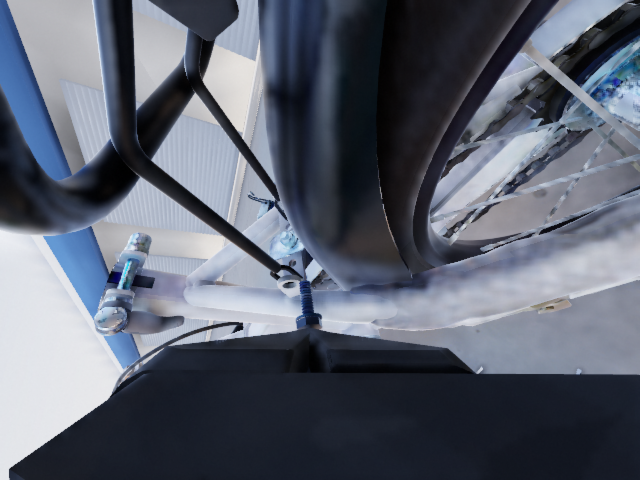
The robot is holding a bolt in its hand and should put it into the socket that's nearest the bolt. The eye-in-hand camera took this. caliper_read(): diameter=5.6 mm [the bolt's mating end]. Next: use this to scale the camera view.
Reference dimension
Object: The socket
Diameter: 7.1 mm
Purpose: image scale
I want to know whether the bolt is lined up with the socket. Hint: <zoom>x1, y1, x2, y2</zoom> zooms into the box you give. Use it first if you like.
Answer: <zoom>250, 240, 350, 340</zoom>
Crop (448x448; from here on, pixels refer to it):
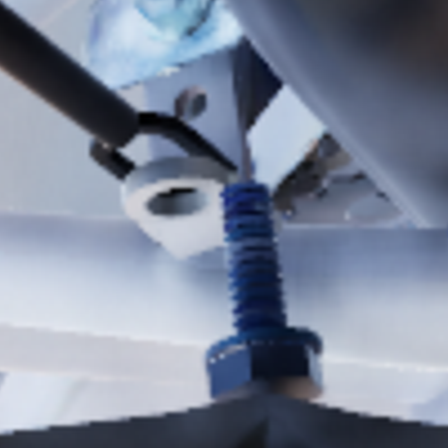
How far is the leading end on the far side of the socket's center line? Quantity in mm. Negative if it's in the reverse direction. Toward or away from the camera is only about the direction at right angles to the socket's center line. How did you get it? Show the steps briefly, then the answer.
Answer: Leading end at (245, 193), socket at (178, 202)
Gap along the axis ≈ 2.3 mm
Pushed straight in, it lands at (243, 174)
Its miss has a component of 21.1 px nearer to the camera
Scale that way ≈ 4.16 px/mm
Offset = 21.1 / 4.16 = 5.1 mm
=> -5.1
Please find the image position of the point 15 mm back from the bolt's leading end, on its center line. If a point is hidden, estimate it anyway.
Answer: (260, 328)
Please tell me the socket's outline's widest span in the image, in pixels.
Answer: 64
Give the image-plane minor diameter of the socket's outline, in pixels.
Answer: 29
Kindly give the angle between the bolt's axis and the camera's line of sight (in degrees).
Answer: 63
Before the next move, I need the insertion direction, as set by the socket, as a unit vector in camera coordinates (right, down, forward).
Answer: [-0.14, -0.79, 0.59]
